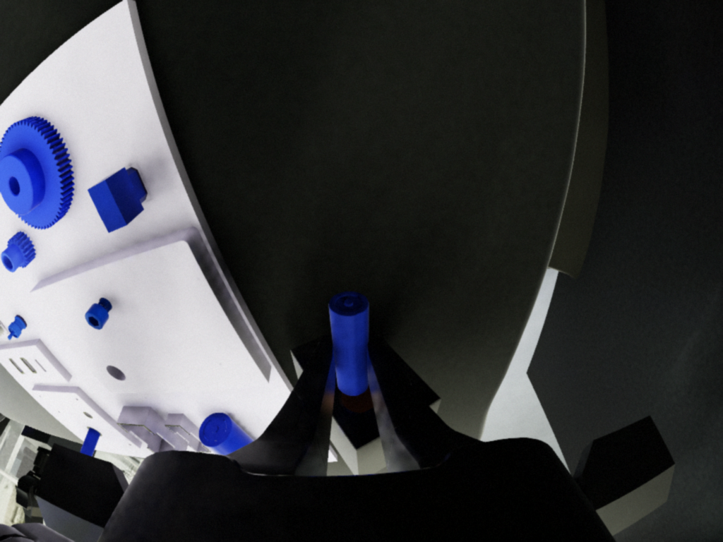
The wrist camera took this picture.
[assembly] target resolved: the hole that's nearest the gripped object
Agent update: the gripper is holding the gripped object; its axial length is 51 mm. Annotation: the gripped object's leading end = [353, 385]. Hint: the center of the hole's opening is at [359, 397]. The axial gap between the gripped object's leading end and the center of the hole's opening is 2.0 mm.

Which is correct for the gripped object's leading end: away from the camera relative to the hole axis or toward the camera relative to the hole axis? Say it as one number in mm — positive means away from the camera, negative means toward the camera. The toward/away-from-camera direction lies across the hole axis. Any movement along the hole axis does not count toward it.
5.8

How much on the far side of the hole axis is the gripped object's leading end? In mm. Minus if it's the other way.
5.8

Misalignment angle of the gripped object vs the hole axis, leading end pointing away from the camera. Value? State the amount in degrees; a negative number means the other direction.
-1.2

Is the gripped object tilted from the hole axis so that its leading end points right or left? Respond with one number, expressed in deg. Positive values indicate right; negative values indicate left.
-0.7
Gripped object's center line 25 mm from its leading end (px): [351, 349]
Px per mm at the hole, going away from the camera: 1.8
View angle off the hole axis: 32.5°
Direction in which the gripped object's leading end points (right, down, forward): [0.01, 0.83, 0.56]
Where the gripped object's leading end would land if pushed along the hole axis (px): [353, 387]
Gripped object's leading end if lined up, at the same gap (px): [359, 395]
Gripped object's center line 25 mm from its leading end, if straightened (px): [350, 350]
